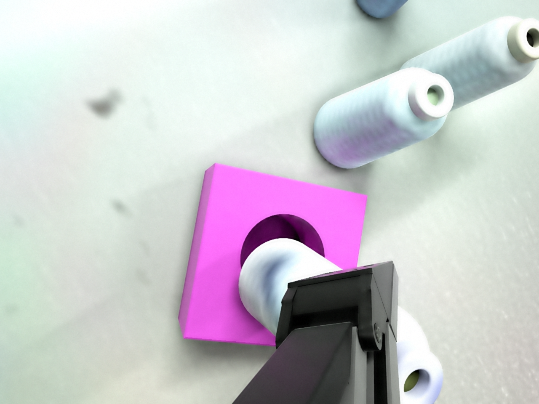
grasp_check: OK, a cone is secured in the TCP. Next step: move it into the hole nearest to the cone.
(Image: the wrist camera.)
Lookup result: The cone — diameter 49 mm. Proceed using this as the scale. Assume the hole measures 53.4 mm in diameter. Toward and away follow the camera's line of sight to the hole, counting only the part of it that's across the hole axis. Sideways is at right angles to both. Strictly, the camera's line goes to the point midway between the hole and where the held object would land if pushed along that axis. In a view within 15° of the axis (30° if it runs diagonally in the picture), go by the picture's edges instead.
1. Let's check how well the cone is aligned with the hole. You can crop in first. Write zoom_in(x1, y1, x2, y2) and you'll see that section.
zoom_in(200, 114, 490, 404)
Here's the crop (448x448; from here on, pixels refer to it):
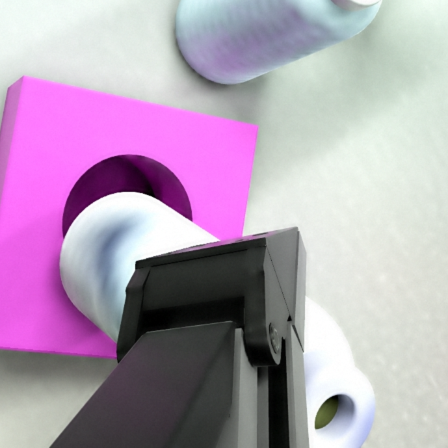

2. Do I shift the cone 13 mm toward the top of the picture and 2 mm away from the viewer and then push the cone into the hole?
No. Tilt the cone's back end 5° toward the top of the picture and 6° toward the viewer, pivoting on its leading end. Then make that move, and push it straight in.
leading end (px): (121, 255)
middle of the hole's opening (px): (129, 223)
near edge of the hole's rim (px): (67, 196)
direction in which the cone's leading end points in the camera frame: [-0.34, -0.09, 0.94]
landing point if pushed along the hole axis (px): (113, 251)
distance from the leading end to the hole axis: 13 mm
